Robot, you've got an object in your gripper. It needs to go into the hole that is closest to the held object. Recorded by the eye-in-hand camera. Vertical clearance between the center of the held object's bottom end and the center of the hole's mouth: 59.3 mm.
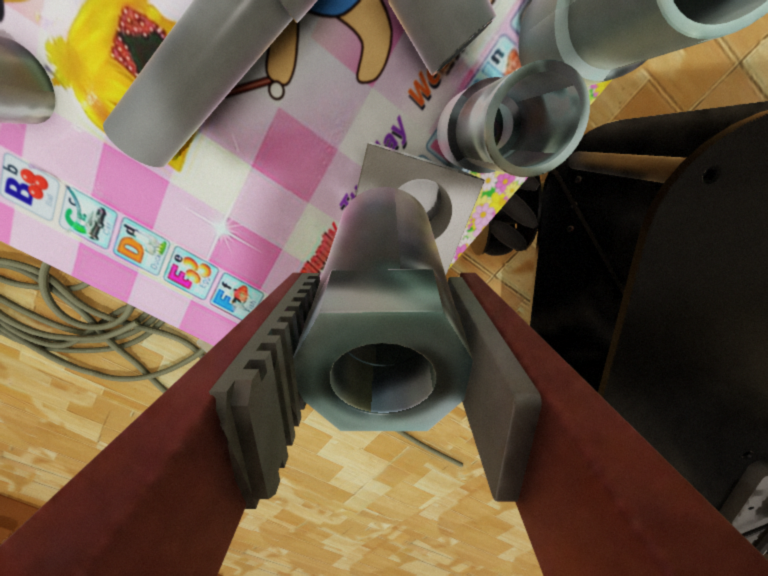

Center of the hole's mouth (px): (419,213)
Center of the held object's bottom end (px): (384,232)
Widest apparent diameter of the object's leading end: 90 px
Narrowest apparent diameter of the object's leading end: 84 px
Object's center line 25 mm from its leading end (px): (384,269)
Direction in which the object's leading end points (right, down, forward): [0.01, -0.57, 0.82]
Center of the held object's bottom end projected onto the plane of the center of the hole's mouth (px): (385,201)
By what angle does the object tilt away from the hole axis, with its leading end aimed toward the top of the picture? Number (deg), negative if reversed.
+8
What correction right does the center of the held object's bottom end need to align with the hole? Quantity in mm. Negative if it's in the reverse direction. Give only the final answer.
+18.4
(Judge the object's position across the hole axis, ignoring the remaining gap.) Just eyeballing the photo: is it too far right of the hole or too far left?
It's too far left.
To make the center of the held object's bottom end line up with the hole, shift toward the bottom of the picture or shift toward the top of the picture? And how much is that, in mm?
Down, 5.8 mm
